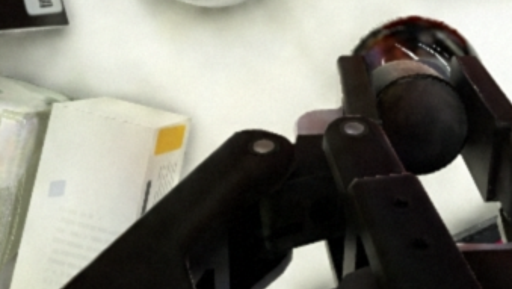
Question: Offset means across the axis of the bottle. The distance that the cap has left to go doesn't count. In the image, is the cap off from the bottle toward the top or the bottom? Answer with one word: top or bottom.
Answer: bottom

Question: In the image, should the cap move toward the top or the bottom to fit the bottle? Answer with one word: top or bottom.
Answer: top

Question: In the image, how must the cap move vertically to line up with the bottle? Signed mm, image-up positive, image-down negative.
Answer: +2 mm

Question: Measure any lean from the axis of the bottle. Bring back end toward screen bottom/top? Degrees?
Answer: Toward screen top, 10°

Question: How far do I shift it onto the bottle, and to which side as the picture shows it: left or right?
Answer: 7 mm to the right

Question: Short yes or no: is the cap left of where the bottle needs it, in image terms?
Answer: Yes

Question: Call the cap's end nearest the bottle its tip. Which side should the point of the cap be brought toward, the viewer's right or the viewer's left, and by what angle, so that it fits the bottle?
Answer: The viewer's right, 9°

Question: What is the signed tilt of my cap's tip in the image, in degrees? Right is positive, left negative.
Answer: -9°
